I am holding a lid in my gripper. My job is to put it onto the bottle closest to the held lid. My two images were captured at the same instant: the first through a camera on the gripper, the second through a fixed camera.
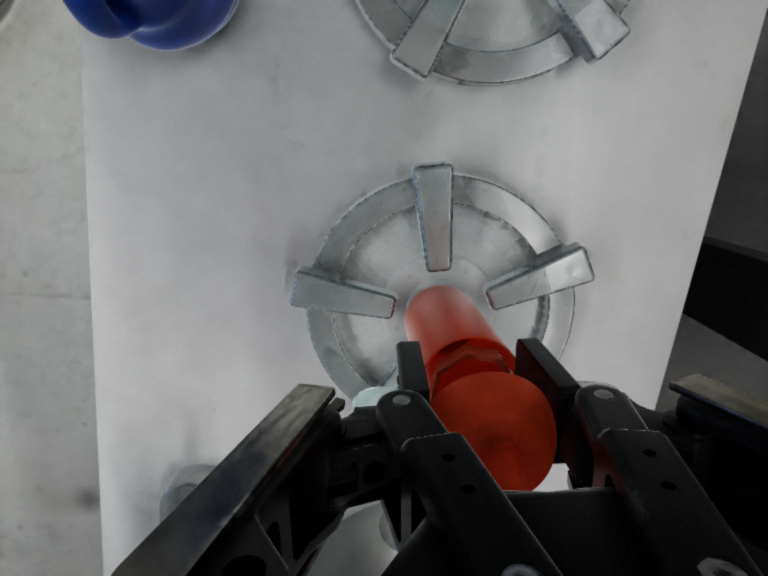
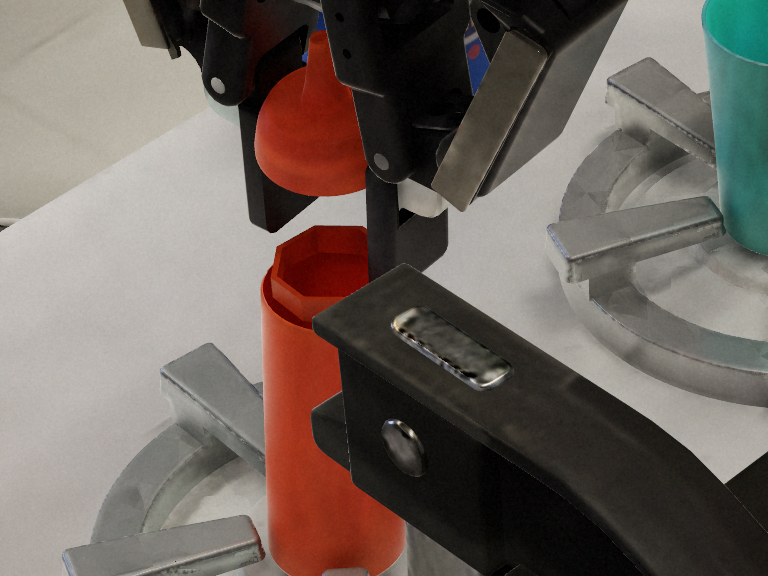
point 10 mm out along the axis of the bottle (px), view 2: (328, 229)
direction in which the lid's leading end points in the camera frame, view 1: [-0.03, -0.38, 0.92]
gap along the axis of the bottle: 30.1 mm
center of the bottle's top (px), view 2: (332, 262)
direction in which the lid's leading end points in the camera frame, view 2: [0.11, 0.69, 0.72]
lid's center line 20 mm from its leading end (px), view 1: (503, 483)
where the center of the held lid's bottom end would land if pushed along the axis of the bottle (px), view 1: (469, 378)
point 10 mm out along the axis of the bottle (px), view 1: (480, 410)
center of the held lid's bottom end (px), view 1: (486, 428)
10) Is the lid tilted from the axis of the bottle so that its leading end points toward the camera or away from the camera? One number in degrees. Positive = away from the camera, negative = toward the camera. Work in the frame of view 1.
-7
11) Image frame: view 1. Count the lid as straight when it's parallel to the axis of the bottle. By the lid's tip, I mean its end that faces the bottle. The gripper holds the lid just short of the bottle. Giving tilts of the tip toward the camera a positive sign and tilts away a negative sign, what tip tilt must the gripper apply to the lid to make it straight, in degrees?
-7°
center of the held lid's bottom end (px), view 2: (332, 143)
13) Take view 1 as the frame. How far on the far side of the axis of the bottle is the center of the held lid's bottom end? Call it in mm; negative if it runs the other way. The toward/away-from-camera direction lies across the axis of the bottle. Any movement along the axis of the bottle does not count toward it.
-6.3
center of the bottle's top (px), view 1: (475, 395)
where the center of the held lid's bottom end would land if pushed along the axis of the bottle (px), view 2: (342, 246)
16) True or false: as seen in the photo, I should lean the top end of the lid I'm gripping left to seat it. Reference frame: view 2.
False
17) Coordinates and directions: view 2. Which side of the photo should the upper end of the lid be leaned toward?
The right.
